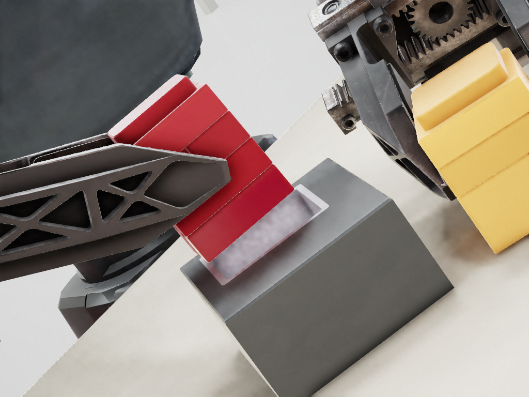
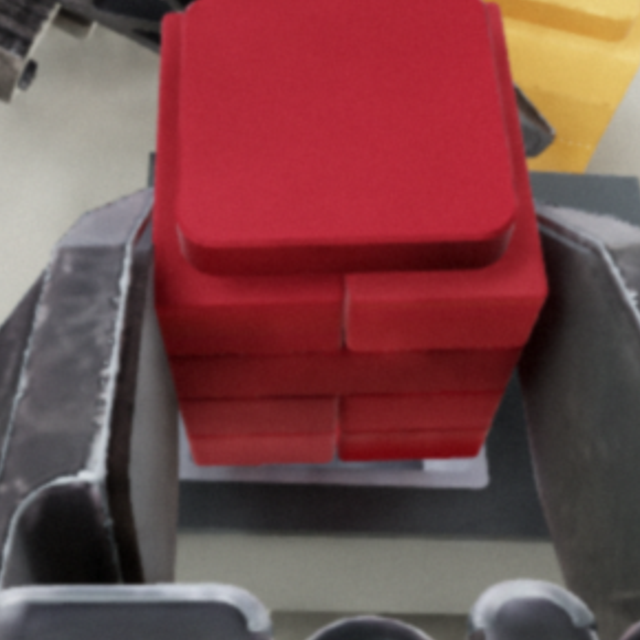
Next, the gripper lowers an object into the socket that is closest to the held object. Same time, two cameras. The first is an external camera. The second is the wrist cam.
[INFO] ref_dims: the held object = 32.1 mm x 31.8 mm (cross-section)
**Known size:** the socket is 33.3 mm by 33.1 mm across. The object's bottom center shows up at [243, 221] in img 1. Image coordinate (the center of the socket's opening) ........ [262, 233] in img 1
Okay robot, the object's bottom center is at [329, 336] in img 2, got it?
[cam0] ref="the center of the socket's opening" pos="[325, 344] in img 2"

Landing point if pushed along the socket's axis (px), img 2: [323, 361]
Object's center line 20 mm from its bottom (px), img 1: [198, 167]
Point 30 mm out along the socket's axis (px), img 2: [363, 197]
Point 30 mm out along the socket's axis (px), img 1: [202, 149]
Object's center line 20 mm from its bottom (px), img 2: [333, 250]

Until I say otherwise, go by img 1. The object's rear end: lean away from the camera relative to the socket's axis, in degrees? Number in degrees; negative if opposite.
6
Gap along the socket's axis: 6.0 mm

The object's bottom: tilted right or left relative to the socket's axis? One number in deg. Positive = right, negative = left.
4

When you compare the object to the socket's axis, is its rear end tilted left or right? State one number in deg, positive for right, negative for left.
-4
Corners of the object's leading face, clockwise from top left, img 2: [197, 229], [450, 221], [480, 459], [193, 467]
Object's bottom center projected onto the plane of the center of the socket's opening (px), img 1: [255, 238]
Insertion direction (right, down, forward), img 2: [-0.08, 0.54, 0.84]
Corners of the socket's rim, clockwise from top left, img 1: [205, 256], [296, 188], [322, 208], [227, 280]

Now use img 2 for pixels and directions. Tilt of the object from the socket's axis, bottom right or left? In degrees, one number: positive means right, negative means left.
5

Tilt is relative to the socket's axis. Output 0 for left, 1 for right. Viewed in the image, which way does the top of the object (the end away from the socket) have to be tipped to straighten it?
1
